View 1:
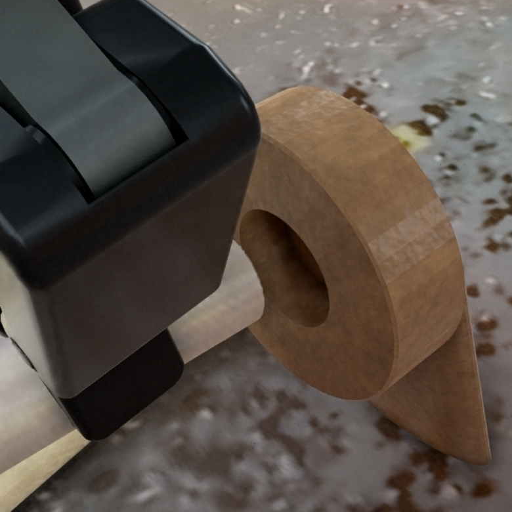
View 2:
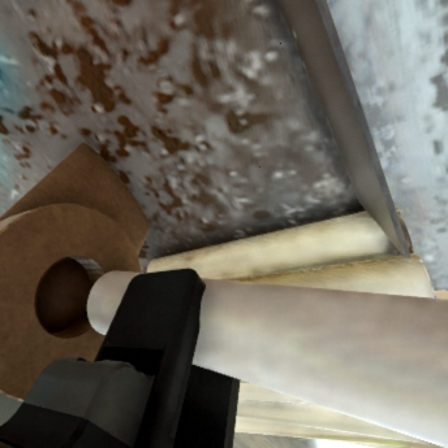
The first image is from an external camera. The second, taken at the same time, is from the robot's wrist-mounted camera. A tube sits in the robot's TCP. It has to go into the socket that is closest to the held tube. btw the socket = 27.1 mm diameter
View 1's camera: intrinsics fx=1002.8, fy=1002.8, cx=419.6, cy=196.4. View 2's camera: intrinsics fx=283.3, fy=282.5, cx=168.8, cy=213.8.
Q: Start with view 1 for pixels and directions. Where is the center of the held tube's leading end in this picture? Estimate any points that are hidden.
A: (232, 273)

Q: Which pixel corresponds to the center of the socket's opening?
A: (283, 269)

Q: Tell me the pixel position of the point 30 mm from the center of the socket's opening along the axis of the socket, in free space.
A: (159, 348)

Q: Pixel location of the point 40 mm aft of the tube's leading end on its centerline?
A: (57, 370)

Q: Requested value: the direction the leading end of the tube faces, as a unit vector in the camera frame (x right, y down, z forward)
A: [0.71, -0.41, 0.57]

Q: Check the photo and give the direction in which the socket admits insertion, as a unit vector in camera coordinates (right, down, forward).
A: [0.68, -0.45, 0.58]

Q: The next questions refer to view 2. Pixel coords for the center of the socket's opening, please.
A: (75, 295)

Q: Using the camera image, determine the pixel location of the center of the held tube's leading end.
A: (112, 301)

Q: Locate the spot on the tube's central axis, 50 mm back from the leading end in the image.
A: (240, 327)

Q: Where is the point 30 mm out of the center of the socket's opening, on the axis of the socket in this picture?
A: (134, 303)

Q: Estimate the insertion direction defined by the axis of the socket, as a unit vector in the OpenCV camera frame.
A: [-0.75, 0.12, 0.65]

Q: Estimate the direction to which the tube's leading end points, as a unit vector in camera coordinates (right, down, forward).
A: [-0.76, 0.07, 0.65]

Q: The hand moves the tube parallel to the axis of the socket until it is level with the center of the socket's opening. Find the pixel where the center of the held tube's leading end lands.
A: (105, 300)

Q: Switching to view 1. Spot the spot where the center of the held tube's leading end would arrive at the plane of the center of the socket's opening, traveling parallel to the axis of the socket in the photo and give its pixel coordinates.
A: (248, 263)

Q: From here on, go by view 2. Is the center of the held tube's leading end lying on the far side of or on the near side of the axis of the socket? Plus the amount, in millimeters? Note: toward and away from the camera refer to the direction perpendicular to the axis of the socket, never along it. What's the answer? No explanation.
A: far side, 13.0 mm

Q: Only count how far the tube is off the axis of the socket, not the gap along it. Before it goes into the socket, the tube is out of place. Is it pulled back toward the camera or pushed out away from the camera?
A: Pushed out

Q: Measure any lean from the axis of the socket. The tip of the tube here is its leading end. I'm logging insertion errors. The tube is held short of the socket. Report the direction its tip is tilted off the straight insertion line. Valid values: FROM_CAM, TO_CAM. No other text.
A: TO_CAM

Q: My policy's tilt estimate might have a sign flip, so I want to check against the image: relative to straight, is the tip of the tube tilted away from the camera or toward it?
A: The tip is tilted toward the camera.

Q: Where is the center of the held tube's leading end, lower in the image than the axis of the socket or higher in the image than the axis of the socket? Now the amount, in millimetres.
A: lower, 0.5 mm

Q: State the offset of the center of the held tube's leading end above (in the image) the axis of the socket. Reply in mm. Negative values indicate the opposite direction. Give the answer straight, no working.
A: -0.5

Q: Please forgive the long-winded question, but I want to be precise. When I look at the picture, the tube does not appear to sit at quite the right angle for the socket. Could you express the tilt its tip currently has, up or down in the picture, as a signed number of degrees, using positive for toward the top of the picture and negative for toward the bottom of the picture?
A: +2.3°

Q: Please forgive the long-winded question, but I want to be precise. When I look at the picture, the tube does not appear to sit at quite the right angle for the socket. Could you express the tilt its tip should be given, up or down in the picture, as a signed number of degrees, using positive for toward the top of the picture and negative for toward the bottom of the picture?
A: -2.3°
